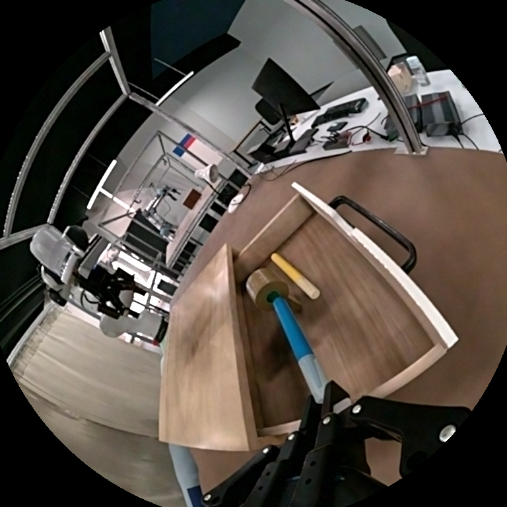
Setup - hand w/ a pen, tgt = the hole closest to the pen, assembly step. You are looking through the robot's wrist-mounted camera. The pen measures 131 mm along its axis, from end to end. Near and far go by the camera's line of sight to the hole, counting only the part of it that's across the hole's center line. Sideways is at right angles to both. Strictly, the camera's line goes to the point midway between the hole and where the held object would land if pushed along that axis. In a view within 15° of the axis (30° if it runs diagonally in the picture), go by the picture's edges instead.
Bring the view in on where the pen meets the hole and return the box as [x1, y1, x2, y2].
[220, 250, 320, 350]
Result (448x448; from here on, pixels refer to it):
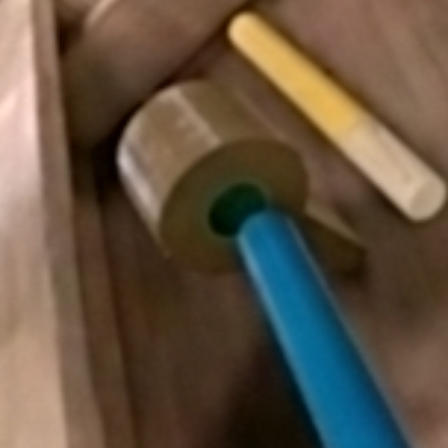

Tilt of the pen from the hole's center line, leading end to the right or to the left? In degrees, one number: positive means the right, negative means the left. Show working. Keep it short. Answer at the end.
Leading end at (262, 229)
50 mm back along its center line: (321, 353)
If it were straight, that would be at (357, 350)
The difference has a component of 30.1 px to the left
At about 4.54 px/mm, that's 30.1 / 4.54 = 6.6 mm
Its back end leans asin(6.6 / 50) = 8° that way, so its leading end points to the right
Final answer: 8

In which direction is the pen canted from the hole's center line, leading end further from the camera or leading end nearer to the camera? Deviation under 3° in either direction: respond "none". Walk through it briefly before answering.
If it were straight, the pen would be seen about 45° from end-on
It's seen about 38° from end-on
Its back end leans 45 - 38 = 7° nearer to the camera, so its leading end points further from the camera
Final answer: further

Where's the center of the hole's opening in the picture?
(237, 210)

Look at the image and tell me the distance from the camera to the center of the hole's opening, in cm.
23.2 cm

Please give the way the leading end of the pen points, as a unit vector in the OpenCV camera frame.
[-0.15, -0.33, 0.93]

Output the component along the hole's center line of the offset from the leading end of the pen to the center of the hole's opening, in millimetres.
11.2

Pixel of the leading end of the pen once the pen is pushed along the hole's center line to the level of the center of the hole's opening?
(244, 206)
